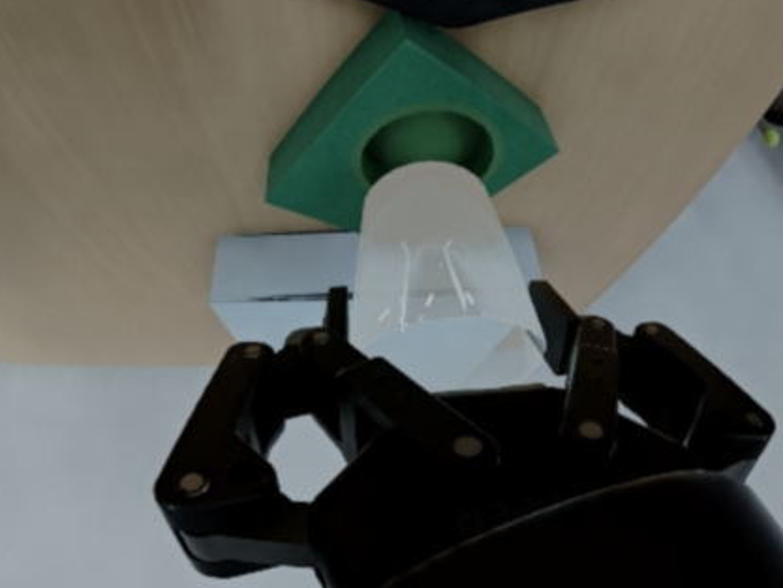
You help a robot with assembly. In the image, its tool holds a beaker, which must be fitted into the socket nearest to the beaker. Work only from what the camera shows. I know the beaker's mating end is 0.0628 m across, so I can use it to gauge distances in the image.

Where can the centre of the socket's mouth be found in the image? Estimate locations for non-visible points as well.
[428, 160]

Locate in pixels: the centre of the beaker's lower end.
[426, 211]

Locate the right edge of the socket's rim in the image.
[494, 151]

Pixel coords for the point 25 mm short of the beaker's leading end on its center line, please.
[432, 251]

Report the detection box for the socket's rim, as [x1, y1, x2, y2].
[360, 110, 494, 201]

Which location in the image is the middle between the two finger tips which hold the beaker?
[437, 297]

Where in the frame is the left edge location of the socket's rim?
[362, 172]

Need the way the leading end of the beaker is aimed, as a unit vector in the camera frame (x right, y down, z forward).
[-0.03, -0.82, 0.58]

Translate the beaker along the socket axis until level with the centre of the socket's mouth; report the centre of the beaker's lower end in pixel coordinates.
[420, 172]

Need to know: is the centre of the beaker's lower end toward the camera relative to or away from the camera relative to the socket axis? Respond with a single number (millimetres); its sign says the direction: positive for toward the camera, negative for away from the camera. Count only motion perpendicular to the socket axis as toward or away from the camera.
-7.5

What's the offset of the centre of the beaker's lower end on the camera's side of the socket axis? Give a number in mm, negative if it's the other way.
-7.5

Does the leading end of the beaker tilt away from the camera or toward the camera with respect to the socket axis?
Away

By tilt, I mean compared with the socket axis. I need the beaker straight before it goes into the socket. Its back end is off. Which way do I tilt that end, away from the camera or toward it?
Away from the camera.

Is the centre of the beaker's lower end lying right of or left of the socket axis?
Left

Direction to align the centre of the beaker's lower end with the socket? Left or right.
Right
